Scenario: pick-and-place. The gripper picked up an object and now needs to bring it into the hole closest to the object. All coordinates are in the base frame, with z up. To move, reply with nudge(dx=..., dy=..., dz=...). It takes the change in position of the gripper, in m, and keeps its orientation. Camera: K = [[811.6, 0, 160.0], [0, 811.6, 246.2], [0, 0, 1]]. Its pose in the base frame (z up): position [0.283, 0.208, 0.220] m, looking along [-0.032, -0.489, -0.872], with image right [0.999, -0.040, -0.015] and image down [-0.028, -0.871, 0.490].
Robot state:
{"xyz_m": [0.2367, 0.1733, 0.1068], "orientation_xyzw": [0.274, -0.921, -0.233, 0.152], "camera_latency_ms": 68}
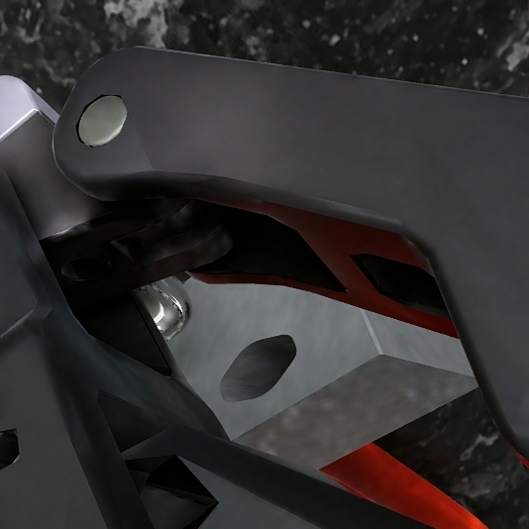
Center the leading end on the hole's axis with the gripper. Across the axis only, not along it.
nudge(dx=0.0071, dy=0.0003, dz=0.0095)
